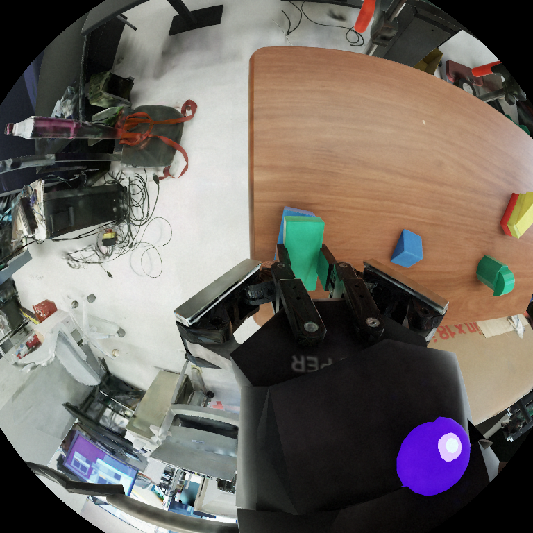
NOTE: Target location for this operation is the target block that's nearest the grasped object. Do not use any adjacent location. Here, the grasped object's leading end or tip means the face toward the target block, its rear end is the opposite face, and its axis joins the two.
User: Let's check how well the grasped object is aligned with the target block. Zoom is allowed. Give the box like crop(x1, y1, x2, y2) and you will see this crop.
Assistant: crop(230, 170, 360, 300)
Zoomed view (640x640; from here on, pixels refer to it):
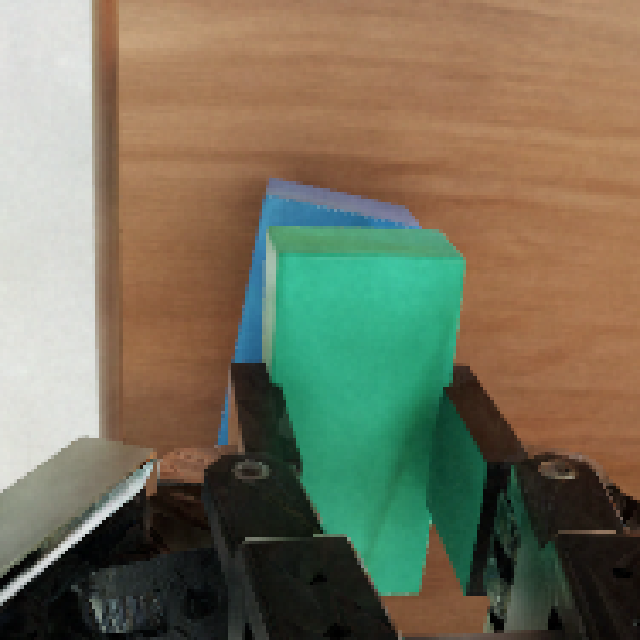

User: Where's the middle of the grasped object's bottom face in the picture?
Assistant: (341, 399)

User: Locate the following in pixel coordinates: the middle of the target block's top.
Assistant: (311, 367)

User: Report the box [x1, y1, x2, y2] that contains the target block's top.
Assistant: [204, 192, 425, 527]

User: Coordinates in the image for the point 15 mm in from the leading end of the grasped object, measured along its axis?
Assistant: (356, 441)

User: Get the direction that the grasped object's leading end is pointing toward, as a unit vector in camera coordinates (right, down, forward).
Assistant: [-0.03, -0.51, 0.86]

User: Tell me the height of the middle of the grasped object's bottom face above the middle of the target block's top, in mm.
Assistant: 19 mm

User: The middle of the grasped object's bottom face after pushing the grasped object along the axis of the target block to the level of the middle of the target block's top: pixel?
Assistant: (337, 367)

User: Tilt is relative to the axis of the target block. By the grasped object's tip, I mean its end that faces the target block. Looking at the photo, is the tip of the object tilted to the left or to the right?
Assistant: To the left.

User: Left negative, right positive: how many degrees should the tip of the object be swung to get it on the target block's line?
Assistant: 6.4°

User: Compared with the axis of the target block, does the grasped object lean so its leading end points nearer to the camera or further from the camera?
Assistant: nearer

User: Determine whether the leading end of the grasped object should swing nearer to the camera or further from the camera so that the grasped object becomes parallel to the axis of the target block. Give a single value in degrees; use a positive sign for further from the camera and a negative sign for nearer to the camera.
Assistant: 9.3

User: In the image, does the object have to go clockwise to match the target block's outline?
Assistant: Yes.

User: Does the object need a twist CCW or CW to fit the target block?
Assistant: It needs a 9.3° twist CW.

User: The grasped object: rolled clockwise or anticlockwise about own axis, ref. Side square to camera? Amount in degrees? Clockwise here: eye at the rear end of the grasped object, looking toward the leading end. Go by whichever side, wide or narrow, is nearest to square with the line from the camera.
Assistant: clockwise, 22.2°

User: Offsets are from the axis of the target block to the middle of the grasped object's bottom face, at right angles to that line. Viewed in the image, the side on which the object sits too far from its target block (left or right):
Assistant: Right
